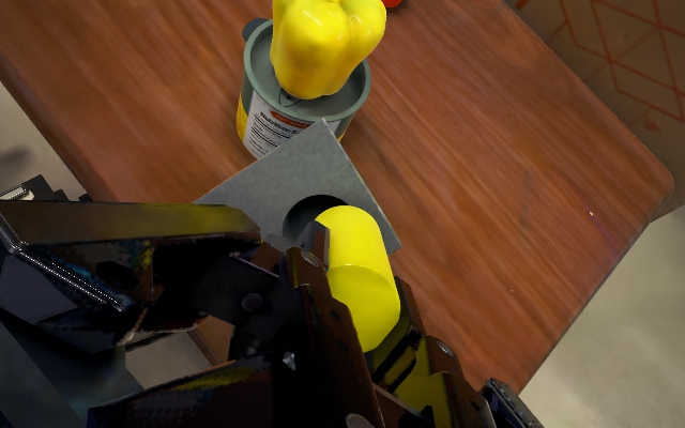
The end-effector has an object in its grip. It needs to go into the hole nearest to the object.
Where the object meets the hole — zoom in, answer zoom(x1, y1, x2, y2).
zoom(250, 140, 450, 340)
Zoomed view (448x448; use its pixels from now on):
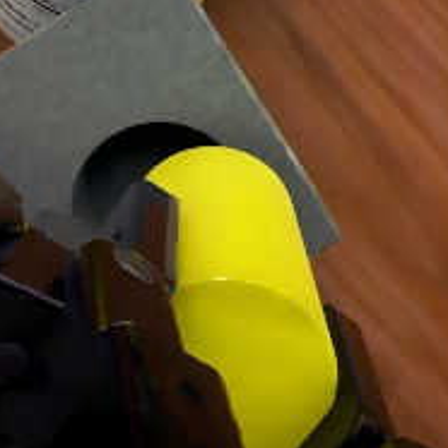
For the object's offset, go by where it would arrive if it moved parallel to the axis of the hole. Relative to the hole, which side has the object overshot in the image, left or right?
Right
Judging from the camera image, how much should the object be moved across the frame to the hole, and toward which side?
9.1 mm toward the left
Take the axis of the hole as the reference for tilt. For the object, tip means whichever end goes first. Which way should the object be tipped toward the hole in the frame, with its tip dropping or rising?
dropping
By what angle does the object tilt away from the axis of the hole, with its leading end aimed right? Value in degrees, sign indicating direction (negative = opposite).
0
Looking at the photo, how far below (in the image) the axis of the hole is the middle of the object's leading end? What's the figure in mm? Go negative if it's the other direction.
2.3
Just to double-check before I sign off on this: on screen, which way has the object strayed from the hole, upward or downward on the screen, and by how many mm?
Downward, 2.3 mm
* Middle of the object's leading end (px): [211, 224]
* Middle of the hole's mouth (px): [160, 208]
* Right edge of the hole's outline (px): [248, 207]
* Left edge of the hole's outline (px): [71, 208]
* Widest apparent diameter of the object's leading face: 166 px
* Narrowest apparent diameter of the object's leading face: 153 px
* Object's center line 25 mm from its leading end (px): [215, 280]
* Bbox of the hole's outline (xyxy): [71, 121, 248, 291]
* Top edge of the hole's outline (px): [159, 121]
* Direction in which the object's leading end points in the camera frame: [-0.02, -0.30, 0.95]
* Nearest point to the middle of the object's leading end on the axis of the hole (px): [159, 212]
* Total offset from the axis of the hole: 9.4 mm
